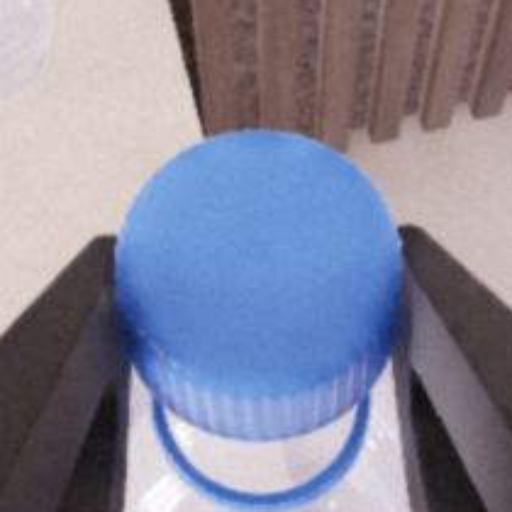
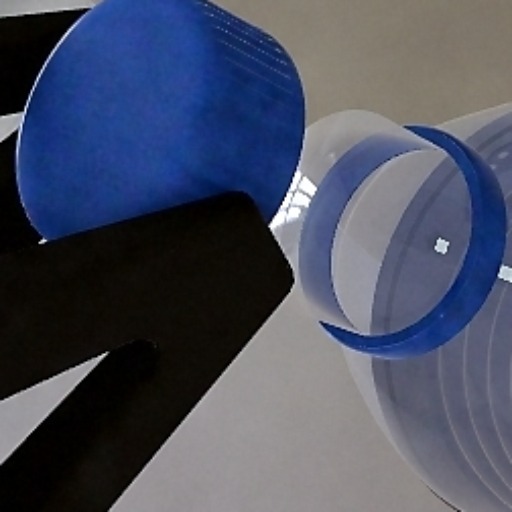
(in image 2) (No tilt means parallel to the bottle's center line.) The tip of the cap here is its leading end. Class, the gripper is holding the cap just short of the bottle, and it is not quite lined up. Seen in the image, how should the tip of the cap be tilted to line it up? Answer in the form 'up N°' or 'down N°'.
up 2°
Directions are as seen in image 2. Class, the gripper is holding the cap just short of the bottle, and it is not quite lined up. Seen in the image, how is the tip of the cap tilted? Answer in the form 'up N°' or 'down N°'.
down 2°
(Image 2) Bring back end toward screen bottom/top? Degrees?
Toward screen bottom, 2°
